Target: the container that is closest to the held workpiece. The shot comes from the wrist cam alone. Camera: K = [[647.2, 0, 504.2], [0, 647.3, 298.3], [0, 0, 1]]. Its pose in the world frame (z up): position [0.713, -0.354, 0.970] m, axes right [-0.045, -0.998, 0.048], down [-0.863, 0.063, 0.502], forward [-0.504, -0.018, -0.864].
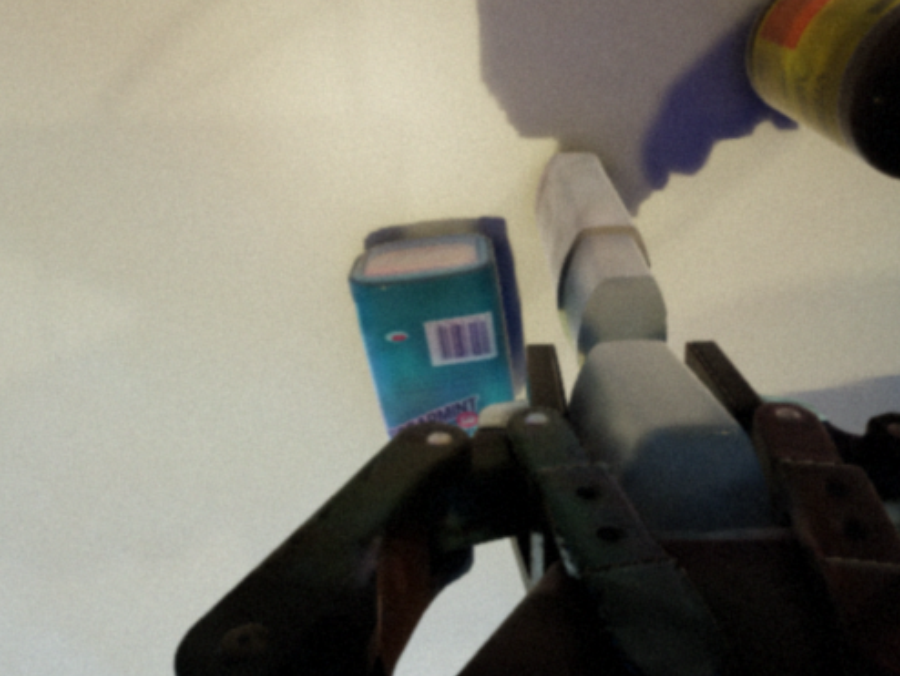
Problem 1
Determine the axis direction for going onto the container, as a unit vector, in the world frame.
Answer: [0.00, 0.00, -1.00]
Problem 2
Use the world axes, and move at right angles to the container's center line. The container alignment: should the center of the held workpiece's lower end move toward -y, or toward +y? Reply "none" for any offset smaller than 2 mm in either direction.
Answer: -y
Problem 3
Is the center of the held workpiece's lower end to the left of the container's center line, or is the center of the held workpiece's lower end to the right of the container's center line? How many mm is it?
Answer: left, 6.2 mm
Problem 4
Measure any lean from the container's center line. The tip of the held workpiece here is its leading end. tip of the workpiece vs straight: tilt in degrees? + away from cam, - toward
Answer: +15°
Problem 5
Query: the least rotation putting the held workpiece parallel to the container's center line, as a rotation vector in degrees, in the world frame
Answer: [-1, -16, 0]
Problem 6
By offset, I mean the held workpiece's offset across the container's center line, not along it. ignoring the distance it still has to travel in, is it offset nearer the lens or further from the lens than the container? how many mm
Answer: further from the lens, 1.0 mm
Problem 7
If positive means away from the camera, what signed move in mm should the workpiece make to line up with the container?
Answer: -1.0 mm
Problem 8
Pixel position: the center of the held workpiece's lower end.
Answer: (627, 434)
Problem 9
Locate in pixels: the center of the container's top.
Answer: (622, 341)
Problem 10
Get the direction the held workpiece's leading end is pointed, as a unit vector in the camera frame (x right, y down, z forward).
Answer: [-0.05, -0.25, 0.97]
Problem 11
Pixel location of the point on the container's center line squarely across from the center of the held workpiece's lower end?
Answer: (652, 423)
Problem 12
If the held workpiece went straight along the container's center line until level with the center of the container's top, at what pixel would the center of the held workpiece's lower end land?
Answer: (601, 350)
